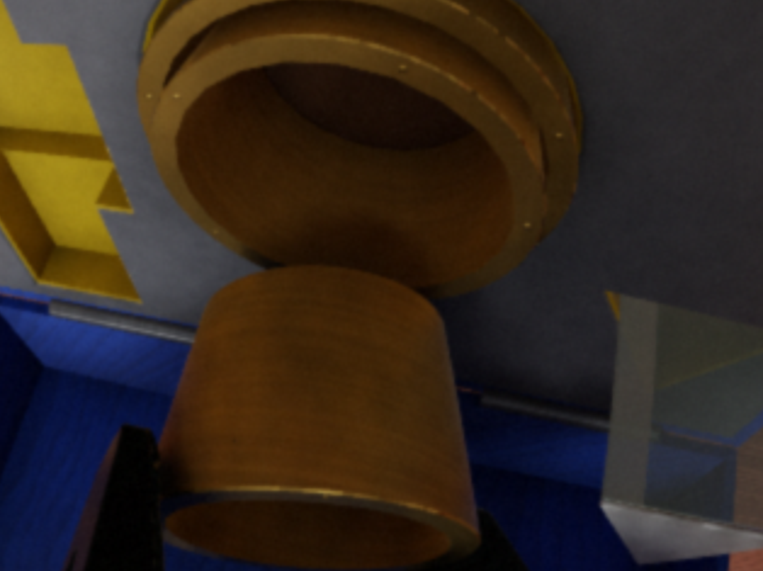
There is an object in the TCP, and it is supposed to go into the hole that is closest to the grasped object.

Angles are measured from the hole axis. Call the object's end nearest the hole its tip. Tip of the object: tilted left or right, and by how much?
Left by 10.1°
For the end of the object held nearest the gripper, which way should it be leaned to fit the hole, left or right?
left
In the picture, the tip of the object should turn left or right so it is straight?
right
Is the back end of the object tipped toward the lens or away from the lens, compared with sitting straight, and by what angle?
Toward the lens, 2.8°
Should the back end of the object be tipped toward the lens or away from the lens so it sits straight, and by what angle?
Away from the lens, 2.8°
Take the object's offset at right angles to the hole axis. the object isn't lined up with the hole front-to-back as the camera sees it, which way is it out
back, away from the camera
